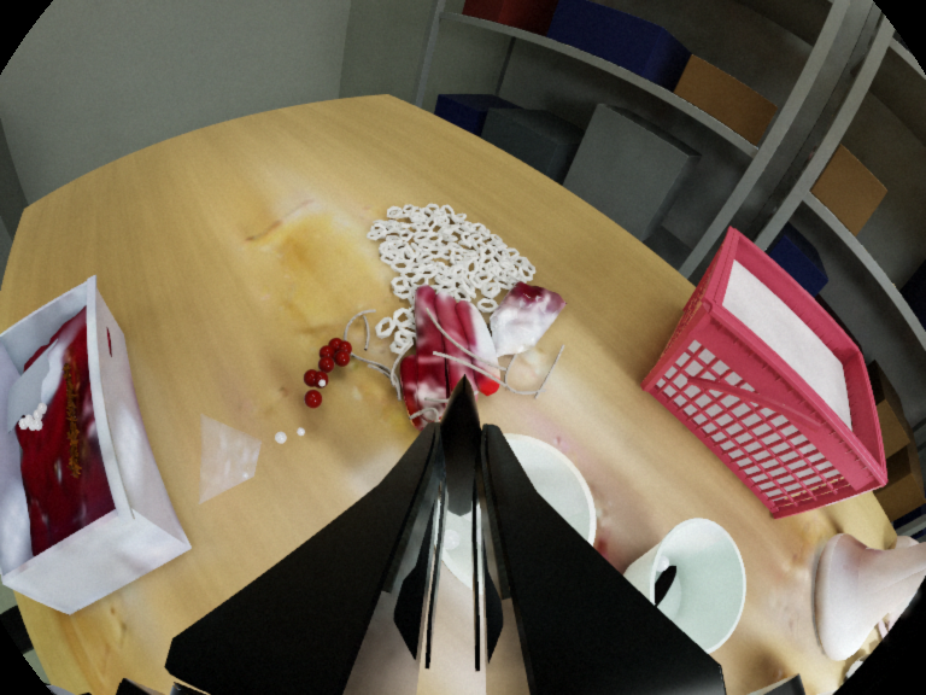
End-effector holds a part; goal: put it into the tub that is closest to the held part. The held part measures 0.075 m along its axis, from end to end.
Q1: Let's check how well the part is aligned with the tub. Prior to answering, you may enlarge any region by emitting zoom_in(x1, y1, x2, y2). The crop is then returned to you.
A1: zoom_in(230, 245, 680, 695)
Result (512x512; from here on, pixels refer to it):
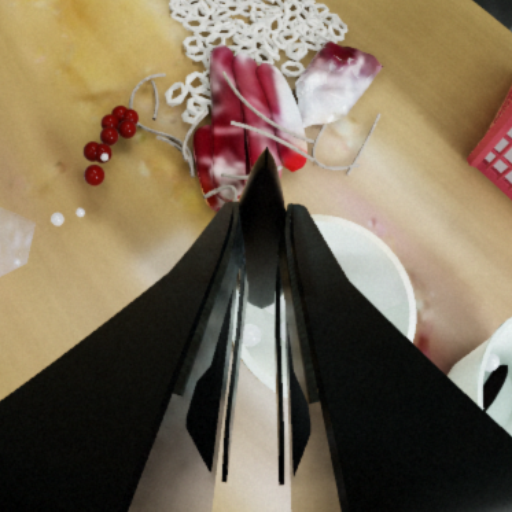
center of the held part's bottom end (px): (261, 301)
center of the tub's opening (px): (328, 305)
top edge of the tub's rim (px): (323, 221)
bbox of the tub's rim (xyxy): [235, 221, 409, 397]
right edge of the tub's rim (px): (409, 304)
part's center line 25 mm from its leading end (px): (261, 270)
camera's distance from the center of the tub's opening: 15.7 cm
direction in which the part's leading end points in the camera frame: [-0.01, 0.73, 0.69]
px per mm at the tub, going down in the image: 2.6
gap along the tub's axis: 3 mm
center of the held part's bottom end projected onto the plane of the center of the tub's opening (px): (259, 302)

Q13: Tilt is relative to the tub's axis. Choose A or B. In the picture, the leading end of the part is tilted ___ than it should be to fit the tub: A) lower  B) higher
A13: A

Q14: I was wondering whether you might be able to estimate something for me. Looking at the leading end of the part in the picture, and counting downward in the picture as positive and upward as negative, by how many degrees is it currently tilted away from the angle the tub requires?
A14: +8.2°

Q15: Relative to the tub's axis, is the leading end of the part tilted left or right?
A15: right

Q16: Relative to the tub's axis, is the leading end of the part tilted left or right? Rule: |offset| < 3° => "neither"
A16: right
